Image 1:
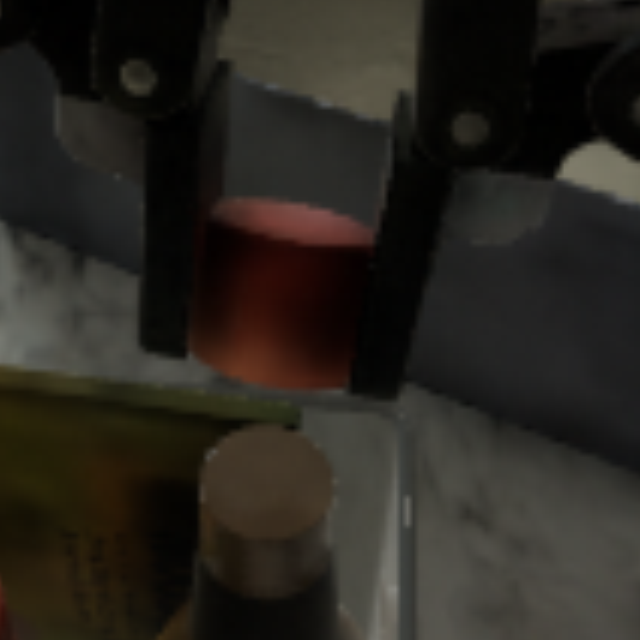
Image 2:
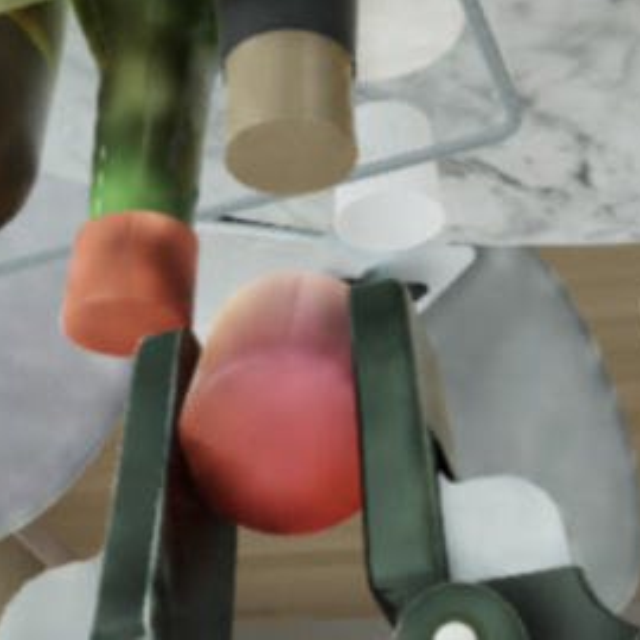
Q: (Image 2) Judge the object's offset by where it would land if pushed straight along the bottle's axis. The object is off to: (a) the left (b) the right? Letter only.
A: b

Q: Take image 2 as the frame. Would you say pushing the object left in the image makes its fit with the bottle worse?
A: No

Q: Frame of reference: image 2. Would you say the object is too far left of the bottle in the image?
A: No

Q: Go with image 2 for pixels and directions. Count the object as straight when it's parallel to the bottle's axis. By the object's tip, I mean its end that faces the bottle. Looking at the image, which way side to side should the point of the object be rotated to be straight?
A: Left

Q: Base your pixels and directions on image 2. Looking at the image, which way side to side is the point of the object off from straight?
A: Right

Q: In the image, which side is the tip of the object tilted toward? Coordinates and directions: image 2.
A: Right

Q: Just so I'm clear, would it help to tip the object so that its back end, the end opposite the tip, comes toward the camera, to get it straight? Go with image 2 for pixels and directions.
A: No
